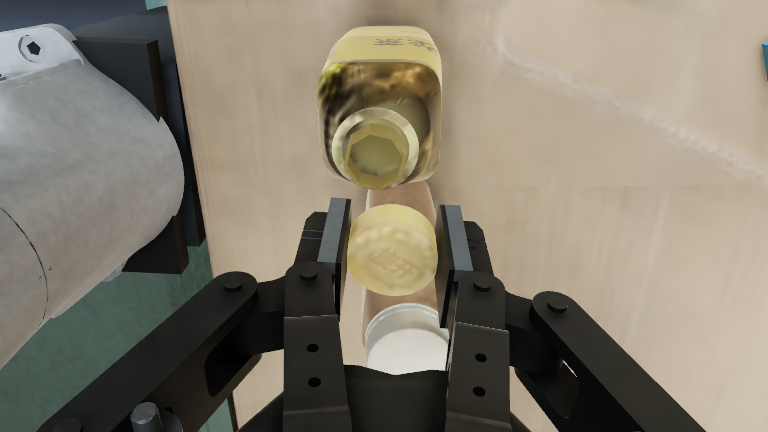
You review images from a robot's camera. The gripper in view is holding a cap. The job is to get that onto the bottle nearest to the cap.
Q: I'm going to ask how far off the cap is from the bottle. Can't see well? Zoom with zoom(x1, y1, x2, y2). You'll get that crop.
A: zoom(270, 90, 540, 360)
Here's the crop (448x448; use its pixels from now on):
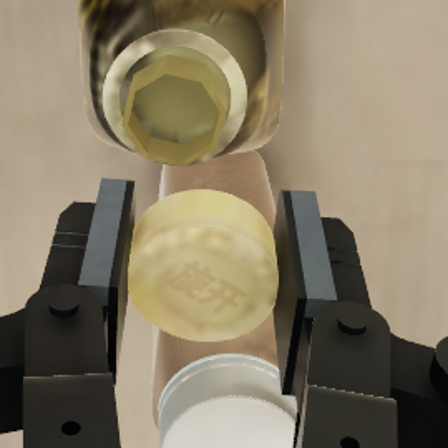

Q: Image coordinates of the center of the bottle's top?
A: [173, 118]

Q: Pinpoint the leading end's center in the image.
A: [201, 246]

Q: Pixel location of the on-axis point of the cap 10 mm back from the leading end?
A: [200, 276]

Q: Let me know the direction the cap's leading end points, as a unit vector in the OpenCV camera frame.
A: [0.04, -0.56, 0.83]

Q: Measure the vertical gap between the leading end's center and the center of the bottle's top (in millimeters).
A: 36

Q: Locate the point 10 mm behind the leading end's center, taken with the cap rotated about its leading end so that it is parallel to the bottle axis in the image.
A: [200, 270]

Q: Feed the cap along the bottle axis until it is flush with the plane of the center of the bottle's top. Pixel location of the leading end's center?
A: [205, 175]

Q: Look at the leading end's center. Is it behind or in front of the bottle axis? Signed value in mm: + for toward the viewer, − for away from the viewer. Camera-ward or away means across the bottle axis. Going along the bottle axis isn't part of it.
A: -14

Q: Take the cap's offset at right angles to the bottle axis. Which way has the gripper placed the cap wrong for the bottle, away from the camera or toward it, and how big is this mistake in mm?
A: Away from the camera, 14 mm.

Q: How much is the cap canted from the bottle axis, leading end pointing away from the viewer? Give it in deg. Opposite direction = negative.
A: -8

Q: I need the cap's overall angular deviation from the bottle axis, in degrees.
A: 8
